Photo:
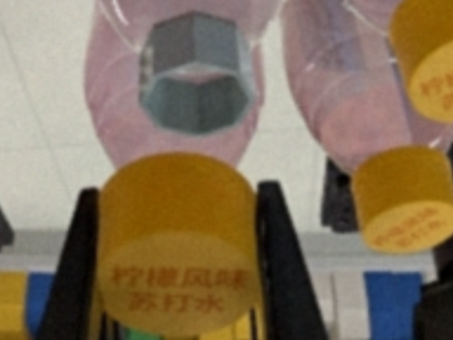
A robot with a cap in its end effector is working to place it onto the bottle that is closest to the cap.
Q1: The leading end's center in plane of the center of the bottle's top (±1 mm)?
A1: no

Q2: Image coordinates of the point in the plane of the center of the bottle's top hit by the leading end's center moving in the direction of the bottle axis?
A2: [175, 95]

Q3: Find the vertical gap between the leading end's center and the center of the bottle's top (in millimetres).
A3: 30 mm

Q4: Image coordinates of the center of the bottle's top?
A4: [197, 102]

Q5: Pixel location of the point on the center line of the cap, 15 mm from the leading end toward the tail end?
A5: [177, 274]

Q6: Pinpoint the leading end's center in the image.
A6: [176, 214]

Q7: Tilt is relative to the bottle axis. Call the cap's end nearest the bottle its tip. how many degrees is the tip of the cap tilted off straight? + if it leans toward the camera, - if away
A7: -13.1°

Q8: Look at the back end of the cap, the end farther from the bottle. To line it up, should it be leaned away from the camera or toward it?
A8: Away

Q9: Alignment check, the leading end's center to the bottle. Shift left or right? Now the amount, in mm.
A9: right, 5 mm

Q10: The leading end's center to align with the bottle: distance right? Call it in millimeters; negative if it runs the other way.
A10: 5

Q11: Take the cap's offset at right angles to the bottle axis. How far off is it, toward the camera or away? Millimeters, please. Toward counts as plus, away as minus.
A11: +2 mm

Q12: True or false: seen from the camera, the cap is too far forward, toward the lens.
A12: True
